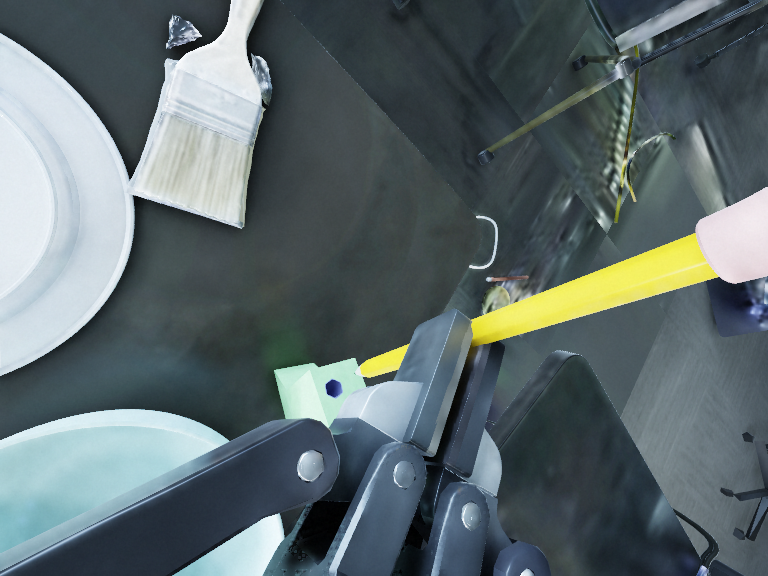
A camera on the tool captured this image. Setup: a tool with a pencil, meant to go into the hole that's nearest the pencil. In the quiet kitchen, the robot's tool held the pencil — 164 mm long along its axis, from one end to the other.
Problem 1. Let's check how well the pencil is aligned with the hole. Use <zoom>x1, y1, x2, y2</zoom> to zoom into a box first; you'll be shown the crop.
<zoom>300, 320, 400, 420</zoom>
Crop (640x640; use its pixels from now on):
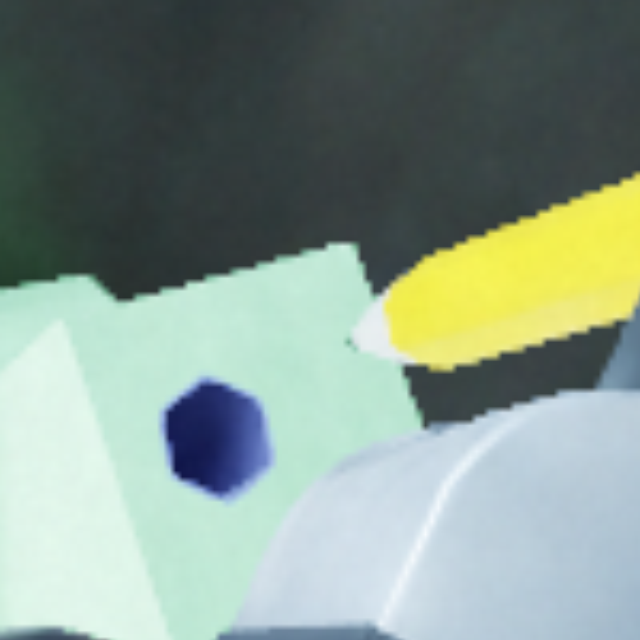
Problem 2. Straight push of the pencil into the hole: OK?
No. Swing the pencil's back end 3 degrees right and 12 degrees toward the top of the picture, pivoting on its leading end. Then guide it straight in.
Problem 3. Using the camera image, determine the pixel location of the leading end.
x=350, y=342
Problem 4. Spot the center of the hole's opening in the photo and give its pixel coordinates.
x=217, y=438
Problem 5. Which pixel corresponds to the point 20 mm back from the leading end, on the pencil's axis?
x=468, y=302
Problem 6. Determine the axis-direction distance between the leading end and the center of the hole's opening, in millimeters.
23.6
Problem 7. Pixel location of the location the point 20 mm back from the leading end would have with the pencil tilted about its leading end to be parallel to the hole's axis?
x=484, y=245
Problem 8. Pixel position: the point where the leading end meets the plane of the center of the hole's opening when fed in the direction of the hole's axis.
x=217, y=437
